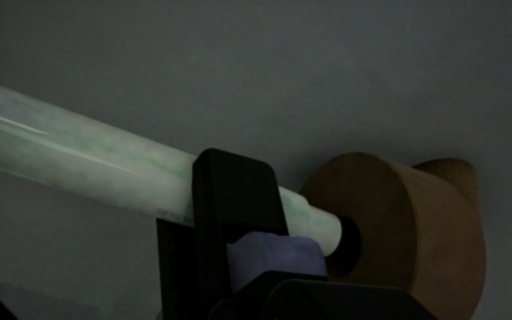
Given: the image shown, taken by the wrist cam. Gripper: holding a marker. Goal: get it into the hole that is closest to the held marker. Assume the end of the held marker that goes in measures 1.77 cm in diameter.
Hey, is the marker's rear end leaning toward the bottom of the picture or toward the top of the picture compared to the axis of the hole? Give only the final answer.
Up
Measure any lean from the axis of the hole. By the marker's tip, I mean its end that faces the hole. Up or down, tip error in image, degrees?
Down 5°
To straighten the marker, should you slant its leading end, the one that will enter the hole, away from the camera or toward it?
away
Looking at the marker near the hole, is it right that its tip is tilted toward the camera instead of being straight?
Yes
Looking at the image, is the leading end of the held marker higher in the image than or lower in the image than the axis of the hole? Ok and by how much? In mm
Higher, 3 mm
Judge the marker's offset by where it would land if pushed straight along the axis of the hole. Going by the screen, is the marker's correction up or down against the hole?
The correction is down on the screen.
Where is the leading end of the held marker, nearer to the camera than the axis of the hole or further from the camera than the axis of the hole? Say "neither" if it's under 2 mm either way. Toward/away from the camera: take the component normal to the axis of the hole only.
Nearer
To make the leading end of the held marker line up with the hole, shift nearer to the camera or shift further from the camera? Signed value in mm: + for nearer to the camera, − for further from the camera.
-3
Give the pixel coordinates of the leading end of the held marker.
(328, 235)
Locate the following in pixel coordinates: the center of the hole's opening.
(337, 246)
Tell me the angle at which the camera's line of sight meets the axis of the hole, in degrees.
48°
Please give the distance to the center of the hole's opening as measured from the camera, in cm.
15.4 cm
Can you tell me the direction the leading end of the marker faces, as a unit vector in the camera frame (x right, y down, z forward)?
[0.84, 0.32, 0.44]
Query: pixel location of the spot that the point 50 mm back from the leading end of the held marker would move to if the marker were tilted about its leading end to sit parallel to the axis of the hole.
(178, 204)
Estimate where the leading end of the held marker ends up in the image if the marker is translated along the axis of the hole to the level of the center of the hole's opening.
(345, 239)
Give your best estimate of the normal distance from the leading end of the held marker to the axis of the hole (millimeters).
4 mm
